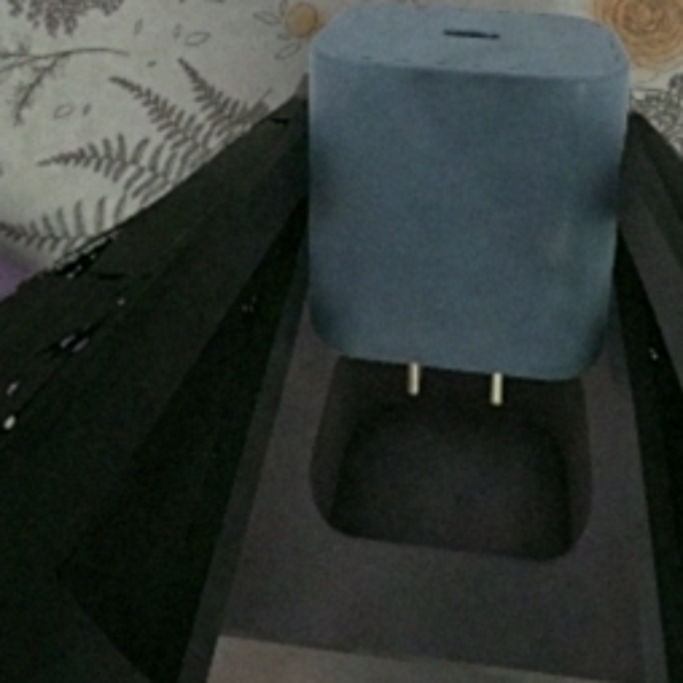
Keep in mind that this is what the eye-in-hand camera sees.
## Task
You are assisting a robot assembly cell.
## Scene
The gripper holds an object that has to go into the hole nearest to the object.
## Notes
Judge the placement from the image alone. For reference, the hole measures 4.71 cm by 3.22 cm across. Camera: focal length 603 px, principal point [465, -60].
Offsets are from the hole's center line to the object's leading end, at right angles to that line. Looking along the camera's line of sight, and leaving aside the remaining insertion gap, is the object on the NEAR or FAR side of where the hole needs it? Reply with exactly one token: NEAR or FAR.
NEAR

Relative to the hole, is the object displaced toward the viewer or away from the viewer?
Toward the viewer

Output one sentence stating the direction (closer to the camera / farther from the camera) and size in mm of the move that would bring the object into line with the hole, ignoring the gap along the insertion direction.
Move it 2.8 mm farther from the camera.

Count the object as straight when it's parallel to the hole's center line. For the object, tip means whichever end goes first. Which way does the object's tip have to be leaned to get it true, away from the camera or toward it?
Away

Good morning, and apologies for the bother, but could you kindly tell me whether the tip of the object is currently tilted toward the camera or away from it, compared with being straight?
Toward

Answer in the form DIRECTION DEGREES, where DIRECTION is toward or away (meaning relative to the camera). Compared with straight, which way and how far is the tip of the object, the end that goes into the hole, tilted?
toward 18
